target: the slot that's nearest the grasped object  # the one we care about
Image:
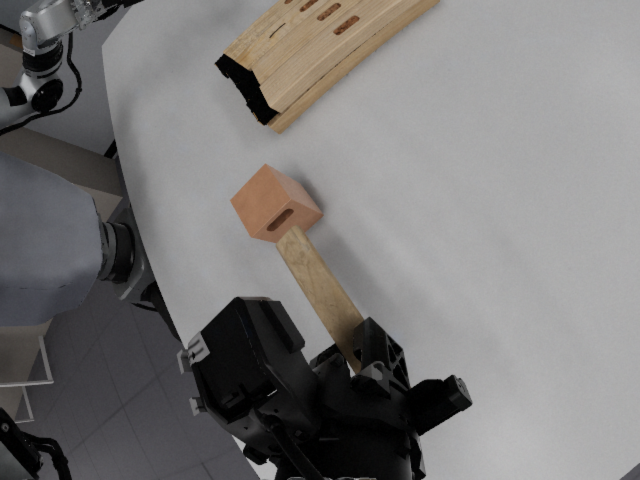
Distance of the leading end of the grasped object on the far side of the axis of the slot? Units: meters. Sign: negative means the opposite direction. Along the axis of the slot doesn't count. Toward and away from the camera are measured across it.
-0.0054
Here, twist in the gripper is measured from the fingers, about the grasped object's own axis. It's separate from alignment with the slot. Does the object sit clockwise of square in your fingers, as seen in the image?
No
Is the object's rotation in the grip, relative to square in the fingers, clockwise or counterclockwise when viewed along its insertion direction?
Counterclockwise
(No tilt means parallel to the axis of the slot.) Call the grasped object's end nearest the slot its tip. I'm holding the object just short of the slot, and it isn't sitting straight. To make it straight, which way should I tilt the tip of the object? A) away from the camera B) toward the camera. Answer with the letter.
B
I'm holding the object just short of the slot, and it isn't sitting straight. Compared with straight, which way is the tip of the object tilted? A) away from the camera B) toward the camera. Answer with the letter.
A
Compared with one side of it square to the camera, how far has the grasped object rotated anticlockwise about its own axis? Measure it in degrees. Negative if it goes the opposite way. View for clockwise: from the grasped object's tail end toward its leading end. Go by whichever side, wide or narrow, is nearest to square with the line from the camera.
27
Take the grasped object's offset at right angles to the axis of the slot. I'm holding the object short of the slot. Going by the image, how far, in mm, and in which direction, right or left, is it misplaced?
1.9 mm, left
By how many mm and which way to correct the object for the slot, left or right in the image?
1.9 mm right
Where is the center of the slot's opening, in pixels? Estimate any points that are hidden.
[280, 220]
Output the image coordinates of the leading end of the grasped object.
[287, 236]
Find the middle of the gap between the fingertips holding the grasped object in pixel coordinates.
[354, 333]
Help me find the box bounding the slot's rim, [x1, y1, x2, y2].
[266, 208, 293, 231]
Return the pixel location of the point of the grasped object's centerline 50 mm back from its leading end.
[322, 290]
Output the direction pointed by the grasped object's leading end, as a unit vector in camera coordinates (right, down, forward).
[-0.51, -0.73, 0.45]
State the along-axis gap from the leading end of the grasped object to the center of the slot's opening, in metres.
0.0176 m
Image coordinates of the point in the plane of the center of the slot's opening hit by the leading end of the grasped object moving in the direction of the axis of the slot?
[276, 218]
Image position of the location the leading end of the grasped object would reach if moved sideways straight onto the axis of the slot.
[291, 237]
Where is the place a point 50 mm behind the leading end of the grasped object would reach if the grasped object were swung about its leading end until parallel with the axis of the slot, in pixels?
[324, 291]
